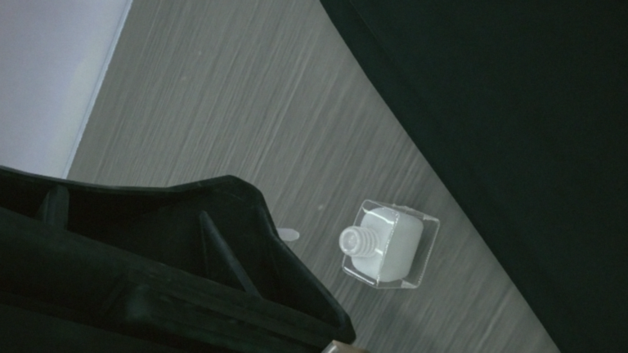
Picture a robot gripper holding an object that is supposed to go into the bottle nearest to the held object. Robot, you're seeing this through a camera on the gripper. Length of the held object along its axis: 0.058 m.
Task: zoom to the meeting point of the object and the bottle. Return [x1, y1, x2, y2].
[270, 170, 410, 310]
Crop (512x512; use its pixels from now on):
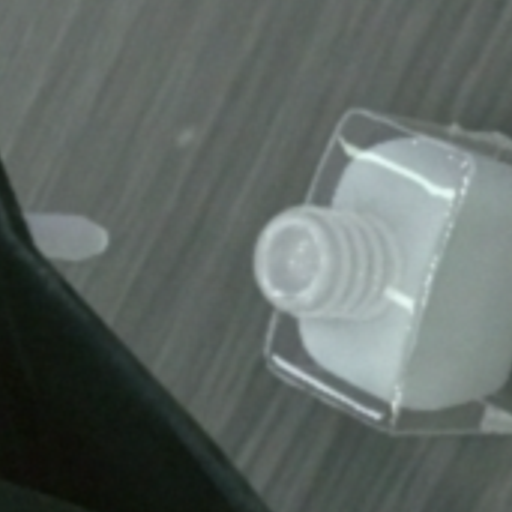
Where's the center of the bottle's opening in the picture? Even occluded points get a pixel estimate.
(288, 259)
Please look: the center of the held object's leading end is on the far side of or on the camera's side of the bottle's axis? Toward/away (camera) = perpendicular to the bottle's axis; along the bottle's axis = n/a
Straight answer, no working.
Far side
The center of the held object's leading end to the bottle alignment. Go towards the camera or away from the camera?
Towards
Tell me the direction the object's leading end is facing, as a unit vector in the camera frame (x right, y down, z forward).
[0.64, 0.14, 0.76]
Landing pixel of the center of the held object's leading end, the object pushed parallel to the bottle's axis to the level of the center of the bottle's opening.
(266, 256)
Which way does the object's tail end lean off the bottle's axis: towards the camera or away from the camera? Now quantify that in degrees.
3° towards
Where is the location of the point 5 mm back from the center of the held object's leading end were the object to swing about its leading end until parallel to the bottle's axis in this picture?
(63, 236)
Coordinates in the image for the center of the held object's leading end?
(99, 240)
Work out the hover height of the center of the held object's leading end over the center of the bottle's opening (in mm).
25
